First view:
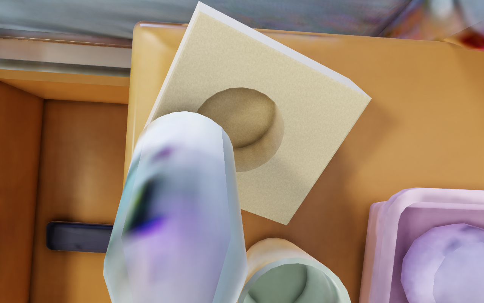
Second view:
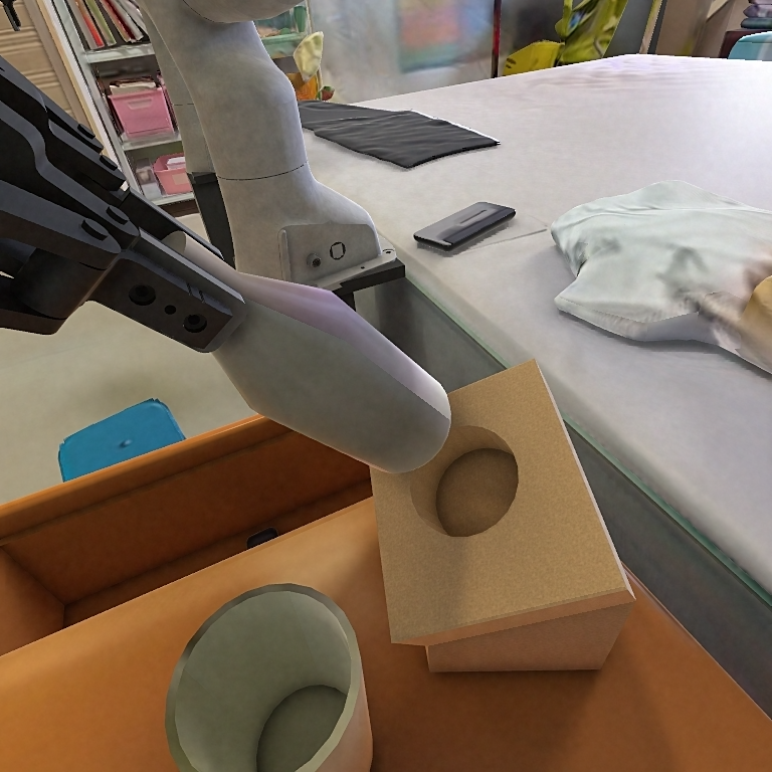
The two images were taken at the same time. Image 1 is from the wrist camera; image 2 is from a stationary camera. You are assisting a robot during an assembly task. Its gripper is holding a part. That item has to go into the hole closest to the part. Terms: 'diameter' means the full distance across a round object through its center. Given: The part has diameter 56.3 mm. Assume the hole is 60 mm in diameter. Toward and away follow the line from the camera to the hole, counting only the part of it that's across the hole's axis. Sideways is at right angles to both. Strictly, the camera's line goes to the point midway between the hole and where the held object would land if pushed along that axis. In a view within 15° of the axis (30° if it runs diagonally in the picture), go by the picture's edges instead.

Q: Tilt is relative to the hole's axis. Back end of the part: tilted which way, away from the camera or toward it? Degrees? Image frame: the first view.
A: Away from the camera, 5.1°

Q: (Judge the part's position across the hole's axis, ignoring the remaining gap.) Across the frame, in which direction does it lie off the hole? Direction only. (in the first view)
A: left

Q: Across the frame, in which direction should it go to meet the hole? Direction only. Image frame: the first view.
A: right
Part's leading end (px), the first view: [185, 149]
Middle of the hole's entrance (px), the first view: [238, 132]
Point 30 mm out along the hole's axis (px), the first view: [243, 153]
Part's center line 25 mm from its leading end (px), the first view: [183, 174]
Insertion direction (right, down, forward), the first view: [-0.10, -0.46, 0.88]
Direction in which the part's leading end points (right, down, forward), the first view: [-0.09, -0.54, 0.84]
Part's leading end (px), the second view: [409, 425]
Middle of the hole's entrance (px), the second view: [461, 478]
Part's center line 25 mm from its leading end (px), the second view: [383, 409]
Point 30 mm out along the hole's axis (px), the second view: [438, 459]
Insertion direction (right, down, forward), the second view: [0.48, 0.45, 0.75]
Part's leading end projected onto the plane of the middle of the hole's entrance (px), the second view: [424, 439]
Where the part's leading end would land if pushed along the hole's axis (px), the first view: [186, 135]
